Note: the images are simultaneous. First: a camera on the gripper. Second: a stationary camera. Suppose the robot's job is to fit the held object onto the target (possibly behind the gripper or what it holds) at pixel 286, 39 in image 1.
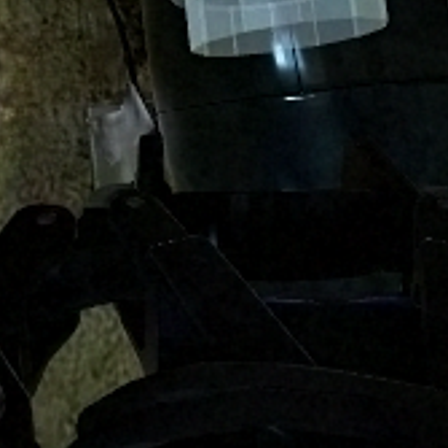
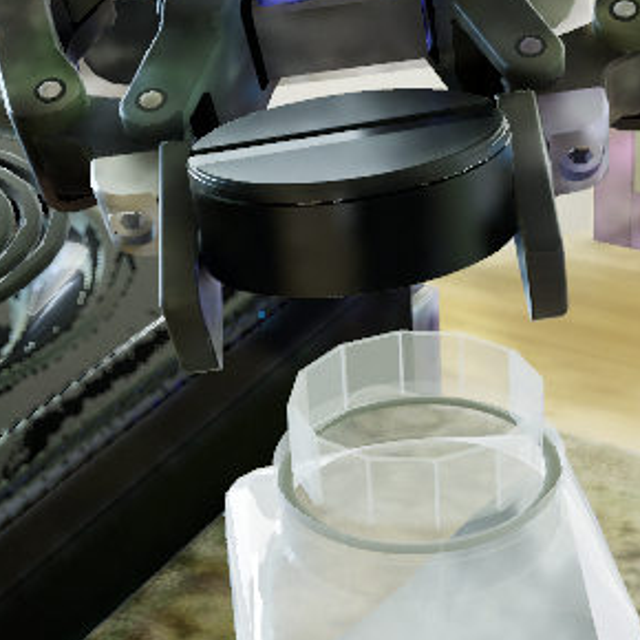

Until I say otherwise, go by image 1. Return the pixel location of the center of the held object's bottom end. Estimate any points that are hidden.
(263, 192)
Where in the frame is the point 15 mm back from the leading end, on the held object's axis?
(266, 249)
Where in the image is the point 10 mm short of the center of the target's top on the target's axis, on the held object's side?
(291, 78)
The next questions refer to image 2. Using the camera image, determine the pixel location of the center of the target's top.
(416, 392)
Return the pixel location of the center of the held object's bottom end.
(363, 239)
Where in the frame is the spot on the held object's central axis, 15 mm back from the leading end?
(351, 157)
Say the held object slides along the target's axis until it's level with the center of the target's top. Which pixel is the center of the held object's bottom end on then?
(373, 428)
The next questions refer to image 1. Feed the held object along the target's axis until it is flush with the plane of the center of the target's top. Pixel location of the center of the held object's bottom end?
(245, 49)
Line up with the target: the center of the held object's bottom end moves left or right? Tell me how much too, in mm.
Right, 10.8 mm
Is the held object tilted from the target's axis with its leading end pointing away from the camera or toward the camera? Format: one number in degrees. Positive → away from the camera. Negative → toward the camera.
8.3
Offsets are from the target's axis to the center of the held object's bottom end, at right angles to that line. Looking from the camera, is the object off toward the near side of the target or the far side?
Far side
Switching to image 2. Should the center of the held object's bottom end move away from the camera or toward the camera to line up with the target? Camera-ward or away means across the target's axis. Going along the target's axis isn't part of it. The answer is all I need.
Away
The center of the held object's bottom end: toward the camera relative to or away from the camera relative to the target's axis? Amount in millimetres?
Toward, 12.1 mm
